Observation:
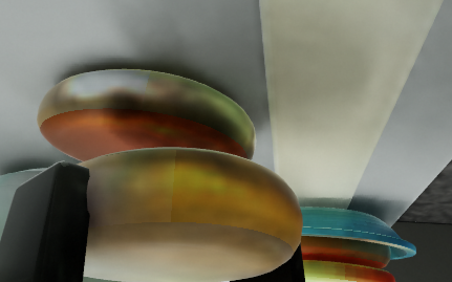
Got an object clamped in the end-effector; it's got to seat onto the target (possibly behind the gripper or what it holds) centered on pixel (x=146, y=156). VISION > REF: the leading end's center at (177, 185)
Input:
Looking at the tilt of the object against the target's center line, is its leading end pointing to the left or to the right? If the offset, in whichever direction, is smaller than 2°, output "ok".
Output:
left
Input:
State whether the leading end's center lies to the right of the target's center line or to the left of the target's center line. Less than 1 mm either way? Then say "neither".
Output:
right
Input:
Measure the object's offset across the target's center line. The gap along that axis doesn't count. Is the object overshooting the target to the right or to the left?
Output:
right
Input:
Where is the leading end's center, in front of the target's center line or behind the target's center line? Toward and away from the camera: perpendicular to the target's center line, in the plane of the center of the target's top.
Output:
in front
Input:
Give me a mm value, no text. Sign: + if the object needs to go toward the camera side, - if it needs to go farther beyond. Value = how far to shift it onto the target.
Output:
-24.2
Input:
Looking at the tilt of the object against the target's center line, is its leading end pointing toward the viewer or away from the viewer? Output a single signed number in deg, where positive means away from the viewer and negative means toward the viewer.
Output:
6
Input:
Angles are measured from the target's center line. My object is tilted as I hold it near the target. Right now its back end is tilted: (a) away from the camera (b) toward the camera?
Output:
b
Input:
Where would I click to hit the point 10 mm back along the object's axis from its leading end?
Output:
(175, 226)
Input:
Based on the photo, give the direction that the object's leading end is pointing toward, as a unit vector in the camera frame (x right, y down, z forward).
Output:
[-0.02, -0.83, 0.56]
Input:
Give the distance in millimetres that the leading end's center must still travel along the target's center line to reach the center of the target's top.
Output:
13.5 mm
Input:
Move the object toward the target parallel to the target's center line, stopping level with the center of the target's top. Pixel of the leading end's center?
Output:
(184, 135)
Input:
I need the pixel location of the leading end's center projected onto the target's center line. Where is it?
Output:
(139, 201)
